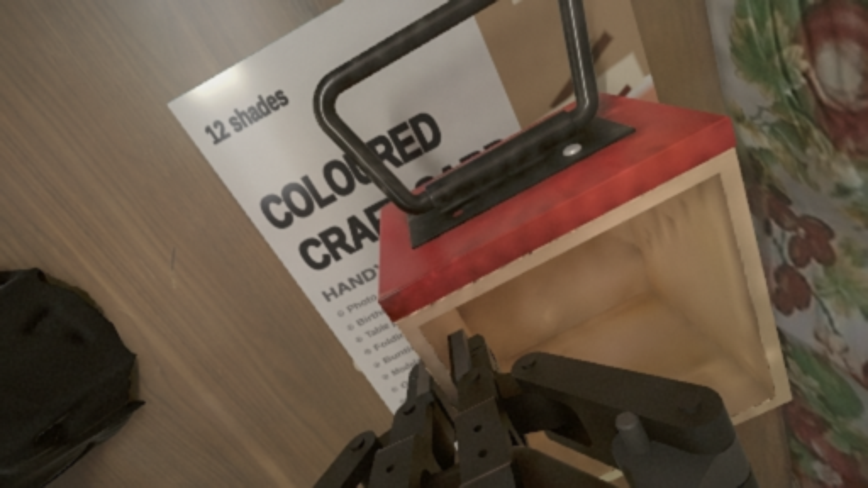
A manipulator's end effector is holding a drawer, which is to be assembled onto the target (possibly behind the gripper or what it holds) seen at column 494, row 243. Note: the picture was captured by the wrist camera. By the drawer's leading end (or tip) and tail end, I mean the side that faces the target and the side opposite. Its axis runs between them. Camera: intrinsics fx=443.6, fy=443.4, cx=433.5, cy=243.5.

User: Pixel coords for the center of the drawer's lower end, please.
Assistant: (532, 250)
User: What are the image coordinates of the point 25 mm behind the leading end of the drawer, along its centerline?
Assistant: (547, 271)
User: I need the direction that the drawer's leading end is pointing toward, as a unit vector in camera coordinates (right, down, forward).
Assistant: [-0.10, -0.40, 0.91]
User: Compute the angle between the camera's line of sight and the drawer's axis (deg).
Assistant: 30
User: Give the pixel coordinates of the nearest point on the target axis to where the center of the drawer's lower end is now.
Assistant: (500, 253)
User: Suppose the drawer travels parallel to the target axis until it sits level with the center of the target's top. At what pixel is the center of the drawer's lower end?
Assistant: (524, 240)
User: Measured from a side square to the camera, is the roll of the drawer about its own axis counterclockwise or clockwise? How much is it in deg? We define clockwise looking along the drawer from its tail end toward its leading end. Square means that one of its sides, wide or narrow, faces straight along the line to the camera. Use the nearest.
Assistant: 9° clockwise
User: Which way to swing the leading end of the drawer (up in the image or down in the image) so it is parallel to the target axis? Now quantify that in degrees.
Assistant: 1° down
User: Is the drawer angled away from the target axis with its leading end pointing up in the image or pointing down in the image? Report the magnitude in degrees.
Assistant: 1° up
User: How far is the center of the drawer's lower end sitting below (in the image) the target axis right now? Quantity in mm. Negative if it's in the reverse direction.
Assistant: -1.4
